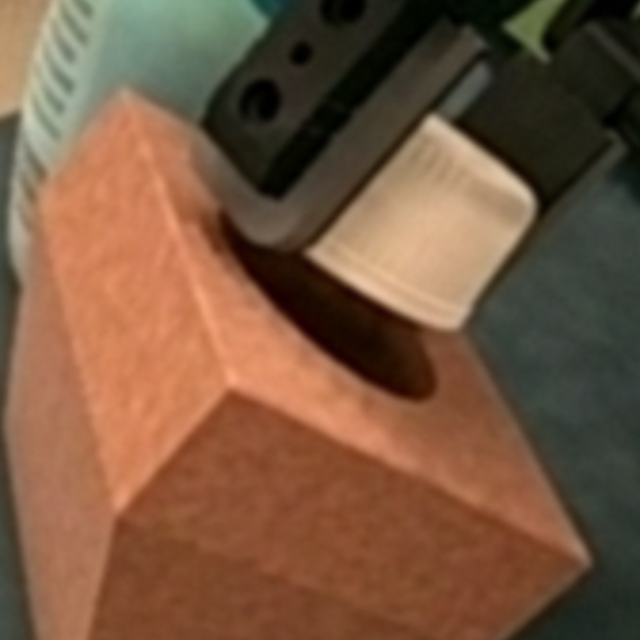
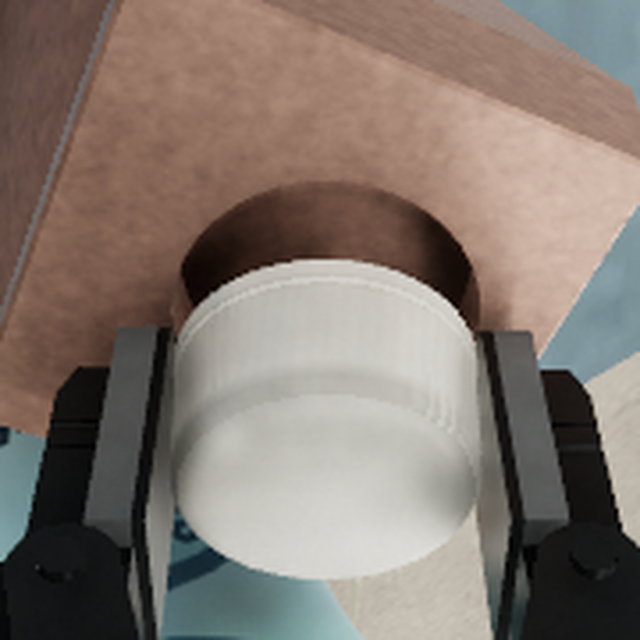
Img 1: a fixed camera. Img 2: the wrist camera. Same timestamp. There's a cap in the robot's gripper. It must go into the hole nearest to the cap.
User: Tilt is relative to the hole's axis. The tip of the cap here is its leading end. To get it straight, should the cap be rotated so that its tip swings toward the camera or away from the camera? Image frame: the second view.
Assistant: Away from the camera

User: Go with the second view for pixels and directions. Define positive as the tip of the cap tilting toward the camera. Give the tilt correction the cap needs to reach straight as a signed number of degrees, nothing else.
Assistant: -10

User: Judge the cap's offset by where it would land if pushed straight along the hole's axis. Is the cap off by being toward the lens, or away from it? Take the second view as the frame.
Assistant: Away from the lens, 4.5 mm.
